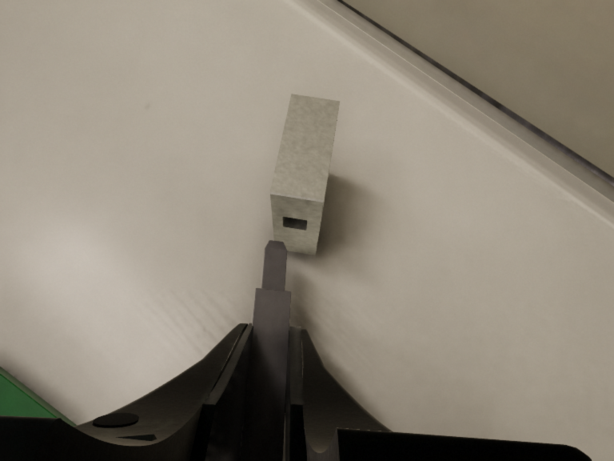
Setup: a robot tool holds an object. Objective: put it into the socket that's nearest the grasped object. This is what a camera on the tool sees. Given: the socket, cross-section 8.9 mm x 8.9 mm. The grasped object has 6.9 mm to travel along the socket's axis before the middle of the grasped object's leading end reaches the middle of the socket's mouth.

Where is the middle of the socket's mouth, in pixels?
[294, 223]
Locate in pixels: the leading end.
[275, 243]
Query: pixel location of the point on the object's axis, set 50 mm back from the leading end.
[264, 386]
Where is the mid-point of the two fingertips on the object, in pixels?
[270, 316]
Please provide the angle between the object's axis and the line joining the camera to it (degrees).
63°
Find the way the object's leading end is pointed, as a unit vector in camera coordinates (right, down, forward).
[0.03, -0.88, 0.48]
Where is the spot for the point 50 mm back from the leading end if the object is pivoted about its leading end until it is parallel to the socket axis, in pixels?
[246, 386]
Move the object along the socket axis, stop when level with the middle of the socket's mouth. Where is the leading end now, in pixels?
[278, 226]
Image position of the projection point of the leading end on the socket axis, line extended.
[291, 241]
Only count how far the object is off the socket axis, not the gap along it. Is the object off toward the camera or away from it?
away
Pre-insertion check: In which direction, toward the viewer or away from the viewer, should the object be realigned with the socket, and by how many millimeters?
Toward the viewer, 5.4 mm
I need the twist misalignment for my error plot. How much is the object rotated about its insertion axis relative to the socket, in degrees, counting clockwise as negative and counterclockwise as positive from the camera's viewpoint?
-8°
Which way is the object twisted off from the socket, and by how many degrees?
Clockwise, 8°
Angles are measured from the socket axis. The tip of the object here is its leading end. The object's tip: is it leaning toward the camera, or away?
away
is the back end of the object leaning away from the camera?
no
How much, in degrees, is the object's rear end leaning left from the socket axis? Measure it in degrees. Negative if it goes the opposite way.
-7
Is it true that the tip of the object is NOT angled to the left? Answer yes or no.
no
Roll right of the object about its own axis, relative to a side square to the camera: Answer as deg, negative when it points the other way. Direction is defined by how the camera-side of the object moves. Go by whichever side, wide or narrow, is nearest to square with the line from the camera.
+5
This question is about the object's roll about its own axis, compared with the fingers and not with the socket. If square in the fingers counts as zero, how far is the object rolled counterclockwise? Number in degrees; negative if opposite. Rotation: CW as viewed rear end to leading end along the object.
-8
